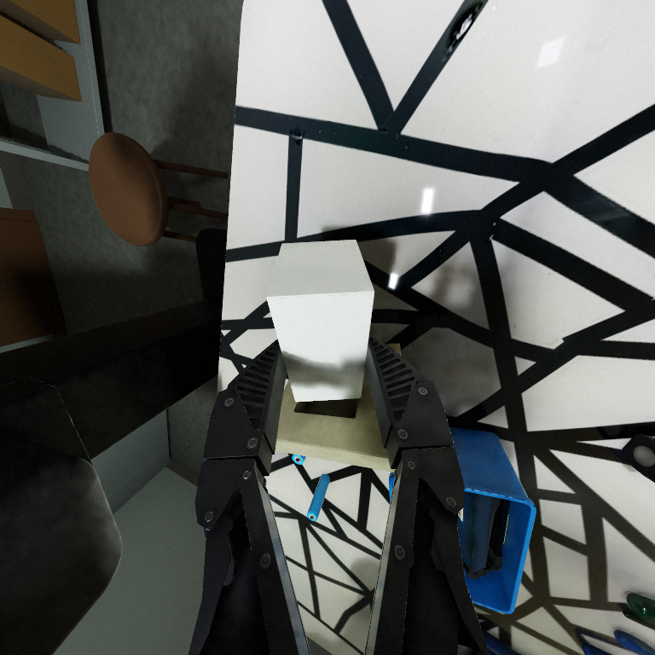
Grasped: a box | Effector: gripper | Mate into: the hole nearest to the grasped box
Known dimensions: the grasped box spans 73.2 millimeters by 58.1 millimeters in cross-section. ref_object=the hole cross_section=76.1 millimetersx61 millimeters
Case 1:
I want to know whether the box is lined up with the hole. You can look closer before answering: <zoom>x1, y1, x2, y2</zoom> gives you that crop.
<zoom>210, 280, 430, 500</zoom>
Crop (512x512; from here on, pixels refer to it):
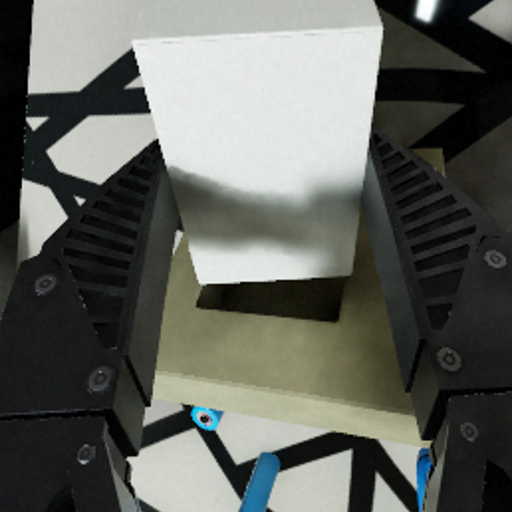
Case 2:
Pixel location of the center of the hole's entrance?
(284, 235)
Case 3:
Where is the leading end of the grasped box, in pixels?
(271, 202)
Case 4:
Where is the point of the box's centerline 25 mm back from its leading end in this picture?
(269, 164)
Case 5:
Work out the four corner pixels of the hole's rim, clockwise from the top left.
(245, 173), (361, 173), (338, 323), (194, 308)
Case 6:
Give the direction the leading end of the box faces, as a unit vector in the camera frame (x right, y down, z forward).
[0.04, 0.73, 0.68]
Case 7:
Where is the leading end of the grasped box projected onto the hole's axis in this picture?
(273, 207)
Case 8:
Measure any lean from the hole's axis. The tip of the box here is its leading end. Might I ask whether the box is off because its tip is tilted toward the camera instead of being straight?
No
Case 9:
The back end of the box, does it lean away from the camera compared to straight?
No
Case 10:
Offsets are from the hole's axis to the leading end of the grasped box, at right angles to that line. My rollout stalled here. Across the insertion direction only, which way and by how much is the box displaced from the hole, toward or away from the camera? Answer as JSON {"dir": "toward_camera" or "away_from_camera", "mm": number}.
{"dir": "away_from_camera", "mm": 3}
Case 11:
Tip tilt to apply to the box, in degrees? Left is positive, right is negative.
-10°
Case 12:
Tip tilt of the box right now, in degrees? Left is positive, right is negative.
+10°
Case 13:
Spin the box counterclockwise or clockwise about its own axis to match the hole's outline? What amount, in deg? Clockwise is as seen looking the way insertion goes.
16° clockwise
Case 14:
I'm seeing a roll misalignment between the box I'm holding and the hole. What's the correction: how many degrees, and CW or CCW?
16° CW
